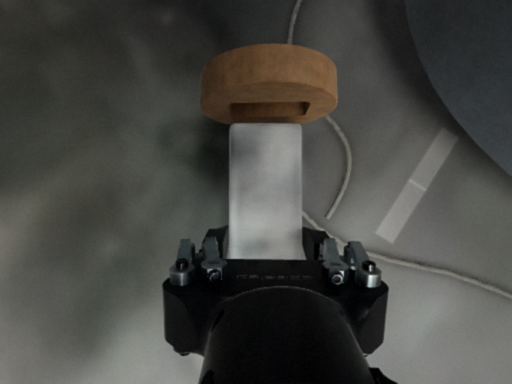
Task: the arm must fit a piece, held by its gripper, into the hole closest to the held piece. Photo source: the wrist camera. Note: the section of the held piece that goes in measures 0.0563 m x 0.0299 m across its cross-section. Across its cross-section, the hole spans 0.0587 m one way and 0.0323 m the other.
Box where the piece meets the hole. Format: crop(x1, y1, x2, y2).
crop(110, 80, 360, 330)
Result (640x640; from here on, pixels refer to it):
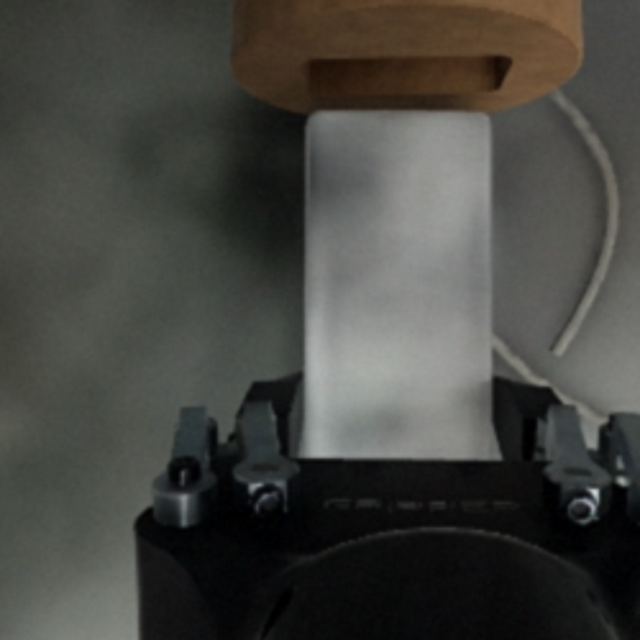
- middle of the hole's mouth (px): [405, 77]
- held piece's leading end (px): [398, 119]
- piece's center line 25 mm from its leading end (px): [397, 199]
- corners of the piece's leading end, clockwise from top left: [309, 107], [489, 108], [476, 131], [316, 129]
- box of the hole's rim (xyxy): [298, 54, 516, 96]
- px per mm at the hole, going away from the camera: 1.2
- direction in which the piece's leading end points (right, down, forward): [0.01, -1.00, 0.03]
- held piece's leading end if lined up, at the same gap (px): [406, 102]
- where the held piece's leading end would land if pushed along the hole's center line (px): [397, 96]

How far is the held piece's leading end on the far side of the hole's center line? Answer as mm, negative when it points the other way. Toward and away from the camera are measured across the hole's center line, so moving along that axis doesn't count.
+18

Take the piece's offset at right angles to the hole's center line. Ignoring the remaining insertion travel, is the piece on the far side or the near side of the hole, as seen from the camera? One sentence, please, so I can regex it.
It is on the far side.

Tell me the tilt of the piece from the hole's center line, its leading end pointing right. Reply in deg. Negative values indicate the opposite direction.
+1
